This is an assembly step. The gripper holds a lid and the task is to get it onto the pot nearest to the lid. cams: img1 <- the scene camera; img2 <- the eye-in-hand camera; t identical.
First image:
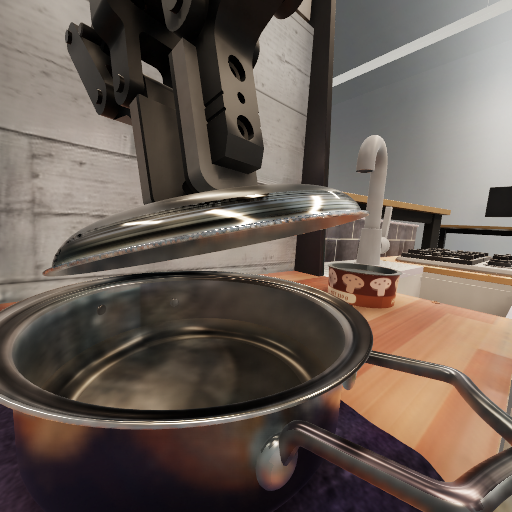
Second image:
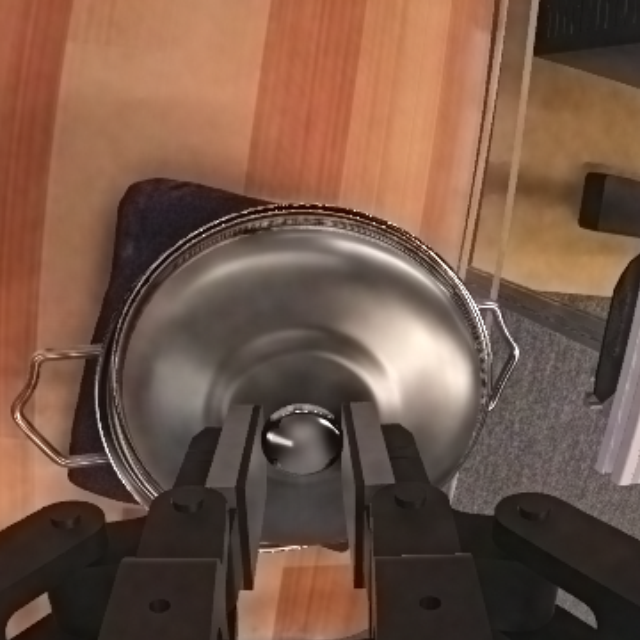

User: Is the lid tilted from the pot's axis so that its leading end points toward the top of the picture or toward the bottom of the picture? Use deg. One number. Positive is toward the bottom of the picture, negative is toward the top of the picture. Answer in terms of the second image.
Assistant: -5
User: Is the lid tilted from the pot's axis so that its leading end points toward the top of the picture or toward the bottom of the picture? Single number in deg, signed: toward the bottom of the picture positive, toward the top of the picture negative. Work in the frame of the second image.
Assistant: -5
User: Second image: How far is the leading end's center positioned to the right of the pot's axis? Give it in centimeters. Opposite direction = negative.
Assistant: -0.03
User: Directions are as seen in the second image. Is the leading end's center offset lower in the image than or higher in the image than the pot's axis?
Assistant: Higher
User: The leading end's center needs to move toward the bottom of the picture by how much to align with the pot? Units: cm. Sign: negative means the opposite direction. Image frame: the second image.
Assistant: 0.71
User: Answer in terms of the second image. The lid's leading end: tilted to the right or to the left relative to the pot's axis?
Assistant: Right
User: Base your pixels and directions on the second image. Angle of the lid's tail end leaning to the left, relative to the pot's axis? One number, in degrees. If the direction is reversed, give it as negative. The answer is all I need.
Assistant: 15
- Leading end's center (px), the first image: [221, 247]
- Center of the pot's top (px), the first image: [202, 305]
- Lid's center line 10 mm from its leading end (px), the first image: [215, 217]
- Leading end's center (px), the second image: [301, 394]
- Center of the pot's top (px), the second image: [284, 393]
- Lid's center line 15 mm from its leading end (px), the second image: [301, 426]
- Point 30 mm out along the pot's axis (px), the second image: [317, 442]
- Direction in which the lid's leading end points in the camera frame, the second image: [-0.01, -0.26, 0.96]
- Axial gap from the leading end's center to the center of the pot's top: 1.84 cm
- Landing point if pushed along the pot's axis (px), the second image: [283, 368]
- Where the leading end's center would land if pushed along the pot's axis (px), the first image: [219, 301]
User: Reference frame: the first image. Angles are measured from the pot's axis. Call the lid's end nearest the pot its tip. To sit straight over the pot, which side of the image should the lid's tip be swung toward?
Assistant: Left
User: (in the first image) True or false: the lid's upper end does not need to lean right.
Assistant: false
